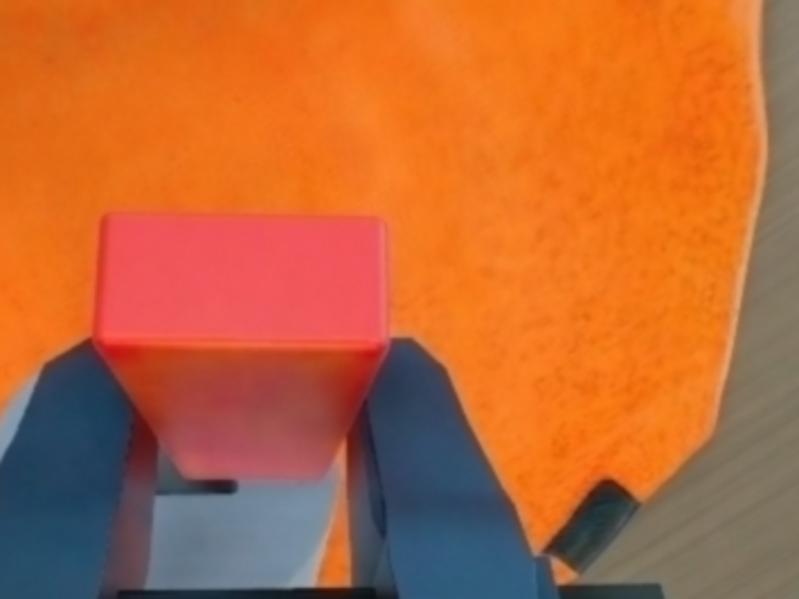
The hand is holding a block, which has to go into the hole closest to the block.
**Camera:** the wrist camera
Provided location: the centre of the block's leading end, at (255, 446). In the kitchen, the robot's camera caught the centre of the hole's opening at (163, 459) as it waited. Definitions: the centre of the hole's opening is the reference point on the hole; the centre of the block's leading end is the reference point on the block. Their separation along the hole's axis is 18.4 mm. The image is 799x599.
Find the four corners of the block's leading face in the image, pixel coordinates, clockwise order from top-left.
(185, 411), (326, 413), (326, 482), (183, 480)
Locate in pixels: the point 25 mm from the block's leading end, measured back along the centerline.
(253, 418)
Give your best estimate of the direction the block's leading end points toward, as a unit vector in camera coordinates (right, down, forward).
[-0.02, 0.21, 0.98]
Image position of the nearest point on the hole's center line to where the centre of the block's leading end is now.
(159, 412)
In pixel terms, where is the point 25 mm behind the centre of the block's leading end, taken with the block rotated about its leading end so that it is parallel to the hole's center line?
(261, 370)
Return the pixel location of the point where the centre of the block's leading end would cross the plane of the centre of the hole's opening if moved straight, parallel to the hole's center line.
(251, 491)
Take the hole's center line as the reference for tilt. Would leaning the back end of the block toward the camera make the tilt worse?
Yes
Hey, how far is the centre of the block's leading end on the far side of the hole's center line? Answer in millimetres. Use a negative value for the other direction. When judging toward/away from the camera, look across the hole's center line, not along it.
-8.8
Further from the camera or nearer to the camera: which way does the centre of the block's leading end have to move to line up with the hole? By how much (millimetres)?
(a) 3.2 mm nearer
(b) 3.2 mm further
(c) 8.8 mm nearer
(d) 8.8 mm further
d
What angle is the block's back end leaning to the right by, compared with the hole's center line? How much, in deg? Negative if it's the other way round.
-4
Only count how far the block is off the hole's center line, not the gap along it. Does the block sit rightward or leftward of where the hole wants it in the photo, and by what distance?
Rightward, 19.9 mm
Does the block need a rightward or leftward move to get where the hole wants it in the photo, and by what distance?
Leftward, 19.9 mm
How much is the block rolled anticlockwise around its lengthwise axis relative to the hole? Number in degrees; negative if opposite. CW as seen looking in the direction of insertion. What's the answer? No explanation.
-3
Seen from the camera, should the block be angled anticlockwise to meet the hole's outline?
Yes
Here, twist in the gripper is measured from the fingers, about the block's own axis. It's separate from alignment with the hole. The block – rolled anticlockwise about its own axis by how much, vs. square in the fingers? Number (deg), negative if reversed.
-1
